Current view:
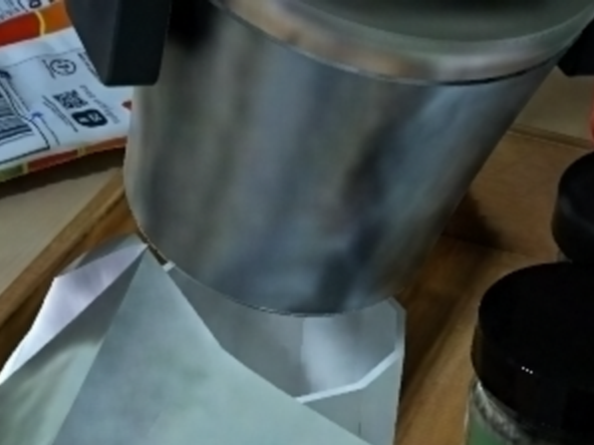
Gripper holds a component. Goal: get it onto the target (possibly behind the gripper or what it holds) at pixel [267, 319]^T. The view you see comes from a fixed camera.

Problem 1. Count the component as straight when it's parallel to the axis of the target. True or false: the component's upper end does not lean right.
false
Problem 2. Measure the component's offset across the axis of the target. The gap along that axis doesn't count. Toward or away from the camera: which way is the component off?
Away from the camera
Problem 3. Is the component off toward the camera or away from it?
away
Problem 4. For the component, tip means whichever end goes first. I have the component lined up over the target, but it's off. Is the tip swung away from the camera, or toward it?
Away from the camera.
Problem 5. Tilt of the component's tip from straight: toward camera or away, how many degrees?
Away, 12°
